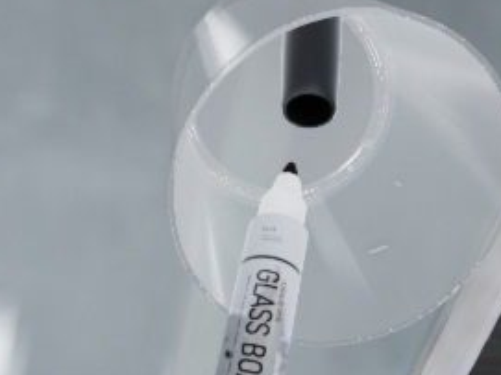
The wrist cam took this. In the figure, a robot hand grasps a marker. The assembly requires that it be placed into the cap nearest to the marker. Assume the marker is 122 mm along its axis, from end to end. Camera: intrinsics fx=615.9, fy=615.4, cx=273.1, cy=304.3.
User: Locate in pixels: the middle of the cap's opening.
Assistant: [308, 110]
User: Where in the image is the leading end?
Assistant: [291, 163]
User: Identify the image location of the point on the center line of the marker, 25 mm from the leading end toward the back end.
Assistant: [277, 234]
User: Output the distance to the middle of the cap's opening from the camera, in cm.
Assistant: 18.6 cm
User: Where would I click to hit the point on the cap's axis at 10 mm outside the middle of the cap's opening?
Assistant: [307, 138]
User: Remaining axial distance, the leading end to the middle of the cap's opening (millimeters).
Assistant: 17 mm
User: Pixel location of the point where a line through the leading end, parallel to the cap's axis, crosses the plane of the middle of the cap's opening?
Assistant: [294, 115]
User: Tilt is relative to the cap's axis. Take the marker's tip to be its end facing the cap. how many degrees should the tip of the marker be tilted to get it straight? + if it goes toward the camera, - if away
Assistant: +6.6°
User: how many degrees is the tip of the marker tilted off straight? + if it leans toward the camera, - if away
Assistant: -6.6°
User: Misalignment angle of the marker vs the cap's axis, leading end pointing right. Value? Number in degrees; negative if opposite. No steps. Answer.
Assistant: 6.1
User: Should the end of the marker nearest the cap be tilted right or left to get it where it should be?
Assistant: left
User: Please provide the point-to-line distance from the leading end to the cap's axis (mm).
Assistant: 5
